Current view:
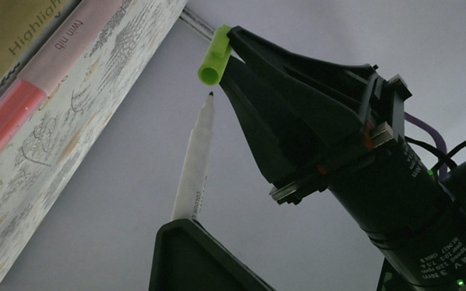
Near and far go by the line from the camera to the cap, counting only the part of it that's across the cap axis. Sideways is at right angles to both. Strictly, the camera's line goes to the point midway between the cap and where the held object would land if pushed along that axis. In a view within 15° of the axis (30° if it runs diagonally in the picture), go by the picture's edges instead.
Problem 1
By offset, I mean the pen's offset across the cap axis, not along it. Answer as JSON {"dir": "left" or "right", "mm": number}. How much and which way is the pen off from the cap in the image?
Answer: {"dir": "right", "mm": 3.9}
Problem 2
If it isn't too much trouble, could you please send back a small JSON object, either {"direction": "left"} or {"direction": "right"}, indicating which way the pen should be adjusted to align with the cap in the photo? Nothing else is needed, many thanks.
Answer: {"direction": "left"}
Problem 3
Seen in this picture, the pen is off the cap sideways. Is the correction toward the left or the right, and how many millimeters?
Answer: Toward the left, 3.9 mm
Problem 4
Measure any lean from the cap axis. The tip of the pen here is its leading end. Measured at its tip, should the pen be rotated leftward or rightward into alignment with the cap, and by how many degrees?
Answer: Rightward, 8°
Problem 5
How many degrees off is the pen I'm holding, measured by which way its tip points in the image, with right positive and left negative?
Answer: -8°
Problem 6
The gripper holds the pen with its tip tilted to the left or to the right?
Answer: The tip is tilted to the left.
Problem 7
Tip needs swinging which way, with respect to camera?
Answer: Away from the camera.
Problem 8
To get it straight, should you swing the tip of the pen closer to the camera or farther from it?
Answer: farther
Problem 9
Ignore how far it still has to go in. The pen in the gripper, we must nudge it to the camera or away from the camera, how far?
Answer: To the camera, 6.4 mm.
